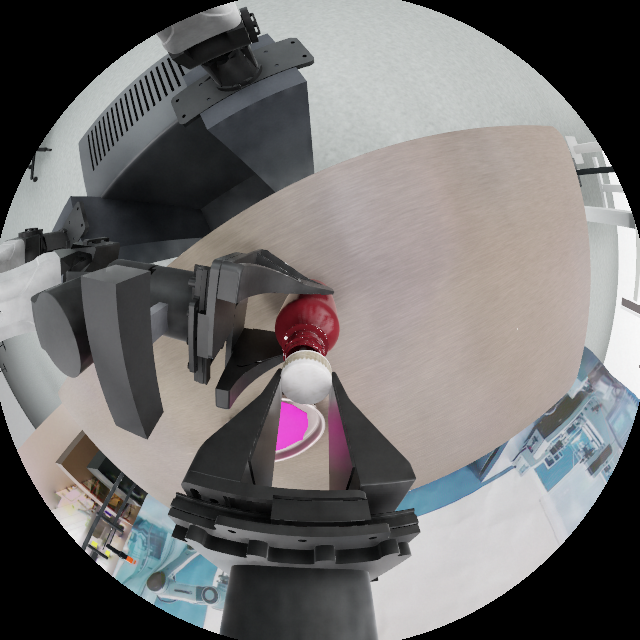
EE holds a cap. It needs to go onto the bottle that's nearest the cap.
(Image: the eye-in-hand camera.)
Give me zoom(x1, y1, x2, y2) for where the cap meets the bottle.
zoom(260, 310, 360, 410)
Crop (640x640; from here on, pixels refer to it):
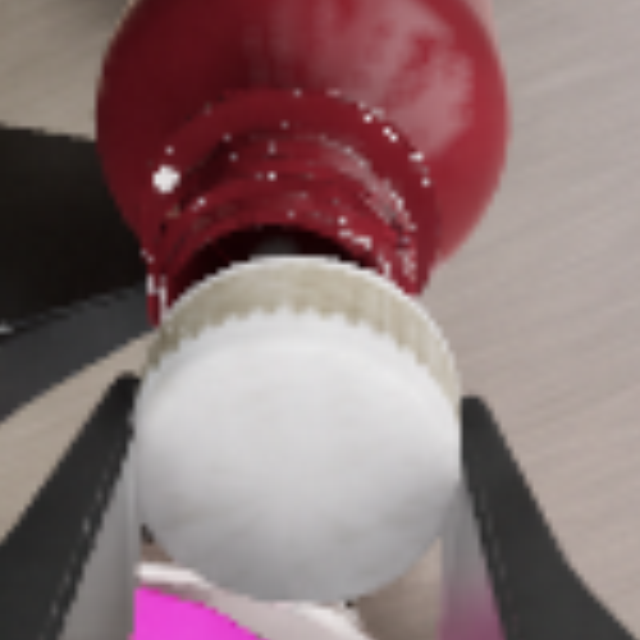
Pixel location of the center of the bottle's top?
(276, 322)
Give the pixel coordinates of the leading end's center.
(299, 394)
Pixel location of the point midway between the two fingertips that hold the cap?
(309, 440)
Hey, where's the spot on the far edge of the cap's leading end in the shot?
(286, 518)
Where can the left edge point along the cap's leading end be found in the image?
(143, 376)
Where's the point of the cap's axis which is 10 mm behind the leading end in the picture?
(293, 453)
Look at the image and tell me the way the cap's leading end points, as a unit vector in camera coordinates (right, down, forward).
[0.00, -0.33, 0.94]
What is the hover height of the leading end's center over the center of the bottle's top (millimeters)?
5.7
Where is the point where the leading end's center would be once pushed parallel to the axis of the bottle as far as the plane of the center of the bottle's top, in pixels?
(302, 362)
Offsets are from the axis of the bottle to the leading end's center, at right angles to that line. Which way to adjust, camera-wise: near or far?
Near.
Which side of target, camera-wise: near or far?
Far.
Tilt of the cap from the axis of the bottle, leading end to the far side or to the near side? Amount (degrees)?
1° to the far side
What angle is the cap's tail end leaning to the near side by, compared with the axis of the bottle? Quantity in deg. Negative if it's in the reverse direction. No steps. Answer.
+1
